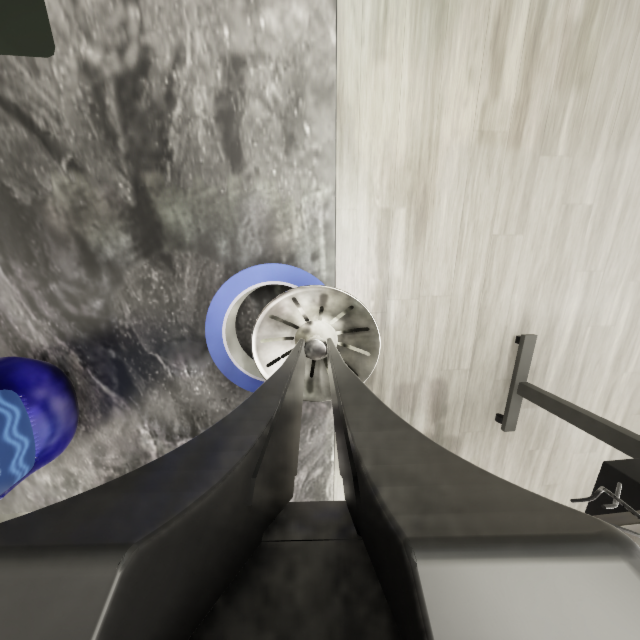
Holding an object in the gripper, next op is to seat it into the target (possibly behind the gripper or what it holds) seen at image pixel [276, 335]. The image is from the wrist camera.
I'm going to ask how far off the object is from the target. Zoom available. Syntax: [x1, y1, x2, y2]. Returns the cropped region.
[160, 170, 460, 470]
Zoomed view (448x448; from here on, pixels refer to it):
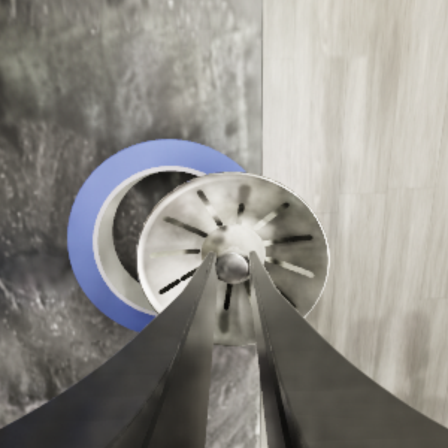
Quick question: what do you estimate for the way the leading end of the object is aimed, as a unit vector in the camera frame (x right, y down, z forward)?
[0.00, -0.35, 0.94]
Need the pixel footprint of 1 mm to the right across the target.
2.0
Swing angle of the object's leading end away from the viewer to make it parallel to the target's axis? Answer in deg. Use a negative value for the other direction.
8
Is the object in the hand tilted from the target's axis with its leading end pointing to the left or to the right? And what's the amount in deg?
3° right
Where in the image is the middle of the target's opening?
[173, 246]
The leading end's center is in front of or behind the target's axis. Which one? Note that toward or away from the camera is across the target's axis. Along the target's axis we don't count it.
In front
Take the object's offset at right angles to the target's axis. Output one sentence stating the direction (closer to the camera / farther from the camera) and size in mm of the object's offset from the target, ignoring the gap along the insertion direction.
The object is 5 mm closer to the camera.
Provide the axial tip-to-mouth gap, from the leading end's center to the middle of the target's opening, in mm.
14
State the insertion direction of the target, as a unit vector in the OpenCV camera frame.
[-0.08, -0.22, 0.97]
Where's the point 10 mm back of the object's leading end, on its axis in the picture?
[232, 261]
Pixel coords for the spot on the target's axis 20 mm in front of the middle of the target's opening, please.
[168, 259]
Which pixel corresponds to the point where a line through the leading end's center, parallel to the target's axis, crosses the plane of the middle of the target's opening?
[231, 244]
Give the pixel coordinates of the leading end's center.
[233, 252]
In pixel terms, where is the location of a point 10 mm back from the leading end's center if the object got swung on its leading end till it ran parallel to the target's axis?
[234, 259]
